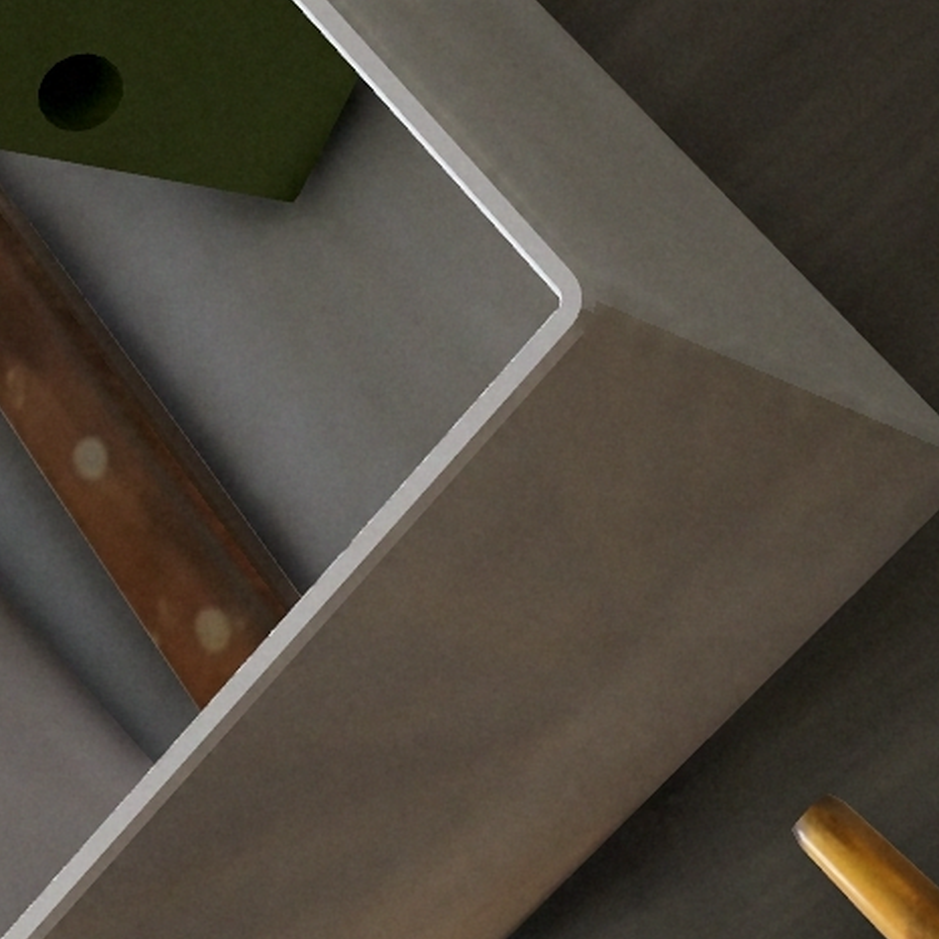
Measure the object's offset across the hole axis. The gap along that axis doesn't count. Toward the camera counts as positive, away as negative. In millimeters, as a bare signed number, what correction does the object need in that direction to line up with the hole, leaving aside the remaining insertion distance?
1.9
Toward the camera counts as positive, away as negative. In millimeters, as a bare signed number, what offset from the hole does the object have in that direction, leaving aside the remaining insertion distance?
-1.9
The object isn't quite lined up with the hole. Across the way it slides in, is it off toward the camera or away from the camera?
away
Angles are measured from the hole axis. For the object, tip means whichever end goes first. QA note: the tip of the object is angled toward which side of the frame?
Left
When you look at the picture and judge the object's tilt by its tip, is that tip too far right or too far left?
The tip is too far left.
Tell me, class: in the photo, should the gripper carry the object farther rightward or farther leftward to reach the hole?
It should carry it farther leftward.
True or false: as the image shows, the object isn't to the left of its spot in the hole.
True
